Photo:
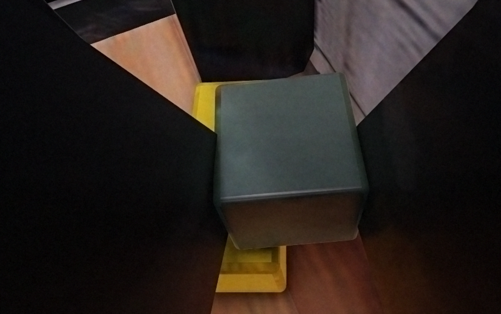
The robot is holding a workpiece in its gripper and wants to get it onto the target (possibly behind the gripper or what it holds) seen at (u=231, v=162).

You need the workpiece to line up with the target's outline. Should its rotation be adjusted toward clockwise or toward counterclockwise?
It should be adjusted toward clockwise.
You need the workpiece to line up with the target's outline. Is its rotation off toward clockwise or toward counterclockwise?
It's off toward counterclockwise.
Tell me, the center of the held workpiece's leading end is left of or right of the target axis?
Right
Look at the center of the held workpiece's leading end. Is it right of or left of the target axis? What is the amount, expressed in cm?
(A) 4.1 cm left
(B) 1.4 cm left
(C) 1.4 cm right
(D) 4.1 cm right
C
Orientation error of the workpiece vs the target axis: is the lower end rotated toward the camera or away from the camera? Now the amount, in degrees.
Toward, 2°
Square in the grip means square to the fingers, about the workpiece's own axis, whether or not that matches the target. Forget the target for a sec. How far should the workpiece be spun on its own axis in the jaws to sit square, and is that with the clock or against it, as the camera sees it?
2 degrees with the clock
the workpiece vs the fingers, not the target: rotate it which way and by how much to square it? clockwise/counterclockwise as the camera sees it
clockwise, 2°
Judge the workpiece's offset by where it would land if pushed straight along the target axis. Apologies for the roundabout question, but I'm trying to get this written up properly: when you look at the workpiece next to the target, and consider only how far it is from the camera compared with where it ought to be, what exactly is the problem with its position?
It's too close to the camera
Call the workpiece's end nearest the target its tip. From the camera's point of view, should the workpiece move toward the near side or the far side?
Toward the far side.
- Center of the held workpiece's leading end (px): [290, 191]
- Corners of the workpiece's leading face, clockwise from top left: [234, 149], [339, 139], [357, 240], [235, 251]
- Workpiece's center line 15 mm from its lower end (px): [287, 164]
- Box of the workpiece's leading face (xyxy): [234, 139, 357, 251]
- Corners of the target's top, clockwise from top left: [195, 81], [280, 77], [278, 270], [169, 270]
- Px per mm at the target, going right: 3.5
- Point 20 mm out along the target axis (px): [217, 125]
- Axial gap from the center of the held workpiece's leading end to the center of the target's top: 0.2 cm
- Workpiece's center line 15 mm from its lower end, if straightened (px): [287, 166]
